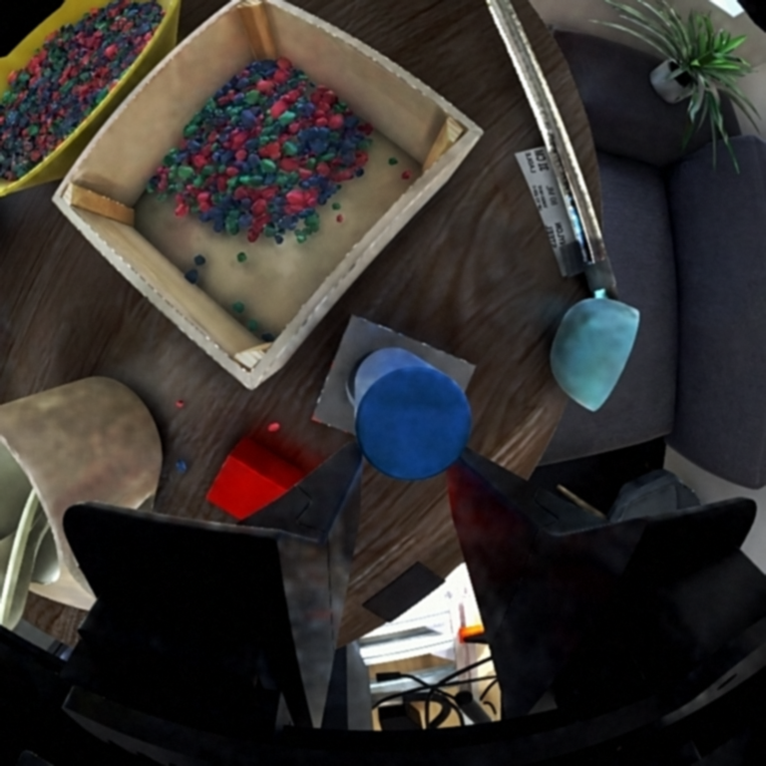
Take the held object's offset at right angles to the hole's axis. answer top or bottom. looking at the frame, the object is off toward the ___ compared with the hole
top
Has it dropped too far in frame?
No
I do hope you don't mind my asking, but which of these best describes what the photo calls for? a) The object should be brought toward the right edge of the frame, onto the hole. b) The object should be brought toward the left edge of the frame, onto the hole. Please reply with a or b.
b
